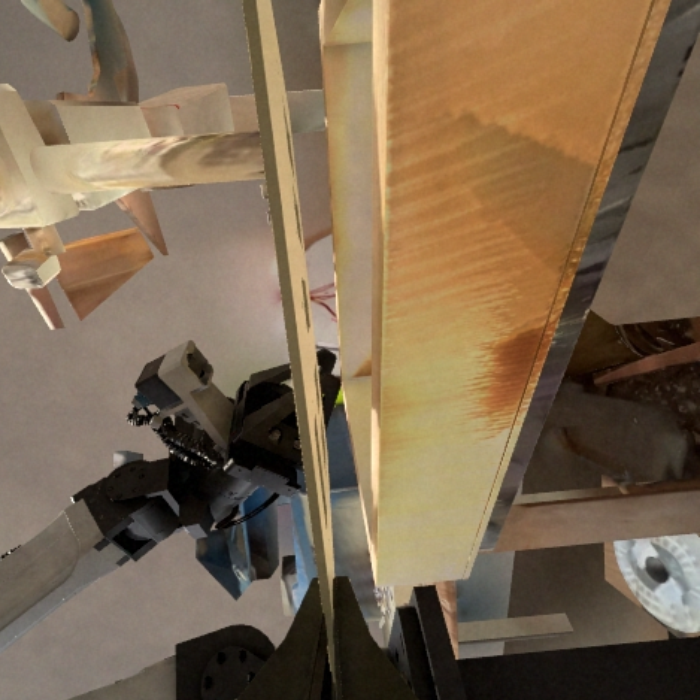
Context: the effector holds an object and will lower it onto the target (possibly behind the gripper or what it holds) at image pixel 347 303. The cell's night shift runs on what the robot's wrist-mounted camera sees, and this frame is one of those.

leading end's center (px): (306, 308)
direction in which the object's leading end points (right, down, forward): [0.99, -0.11, -0.03]
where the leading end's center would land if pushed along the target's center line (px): (349, 303)
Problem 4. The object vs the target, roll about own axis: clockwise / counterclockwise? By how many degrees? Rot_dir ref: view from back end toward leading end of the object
counterclockwise, 23 deg
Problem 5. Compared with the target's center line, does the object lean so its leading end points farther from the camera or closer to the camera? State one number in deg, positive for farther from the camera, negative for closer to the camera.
-1
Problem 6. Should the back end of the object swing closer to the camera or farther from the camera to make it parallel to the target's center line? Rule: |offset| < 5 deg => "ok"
ok
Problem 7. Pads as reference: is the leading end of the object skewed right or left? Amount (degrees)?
Unclear from this view: somewhere between 42 deg right and 98 deg right. I'd look again from closer, or from another side.
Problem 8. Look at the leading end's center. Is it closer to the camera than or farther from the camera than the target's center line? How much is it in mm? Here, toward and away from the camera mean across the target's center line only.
Unclear from this view: somewhere between 20 mm closer and 10 mm farther. I'd look again from closer, or from another side.
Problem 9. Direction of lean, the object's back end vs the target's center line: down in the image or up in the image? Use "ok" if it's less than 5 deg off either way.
ok
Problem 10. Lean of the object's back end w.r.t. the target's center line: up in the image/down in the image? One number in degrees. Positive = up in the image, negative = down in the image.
-1
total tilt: 1 deg
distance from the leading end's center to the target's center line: 8 mm
